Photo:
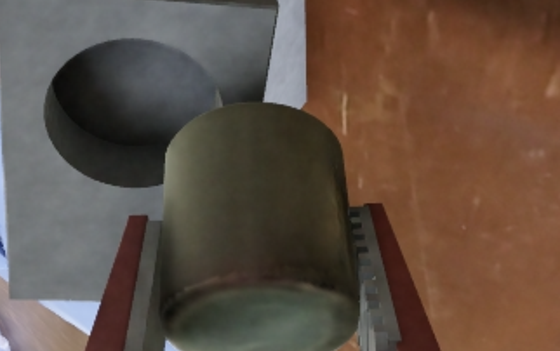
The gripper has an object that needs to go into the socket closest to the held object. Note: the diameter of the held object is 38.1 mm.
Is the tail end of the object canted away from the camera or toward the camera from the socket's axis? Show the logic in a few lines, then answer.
Leading end at (254, 158)
30 mm back along its center line: (258, 278)
If it were straight, that would be at (269, 251)
The difference has a component of 29.1 px away from the camera
At about 3.82 px/mm, that's 29.1 / 3.82 = 7.6 mm
Its tail end leans asin(7.6 / 30) = 15° that way, so its leading end points toward the camera
Answer: Away
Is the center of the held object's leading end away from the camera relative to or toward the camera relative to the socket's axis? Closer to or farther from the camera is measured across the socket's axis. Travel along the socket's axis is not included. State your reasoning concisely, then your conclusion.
Leading end at (254, 158), socket at (134, 117)
Gap along the axis ≈ 9.5 mm
Pushed straight in, it lands at (250, 134)
Its miss has a component of 23.5 px away from the camera
Scale that way ≈ 3.76 px/mm
Offset = 23.5 / 3.76 = 6.2 mm
Answer: Away
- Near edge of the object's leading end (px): (253, 98)
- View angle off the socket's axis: 33 deg
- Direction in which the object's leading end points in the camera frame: [-0.03, -0.79, 0.61]
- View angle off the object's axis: 51 deg
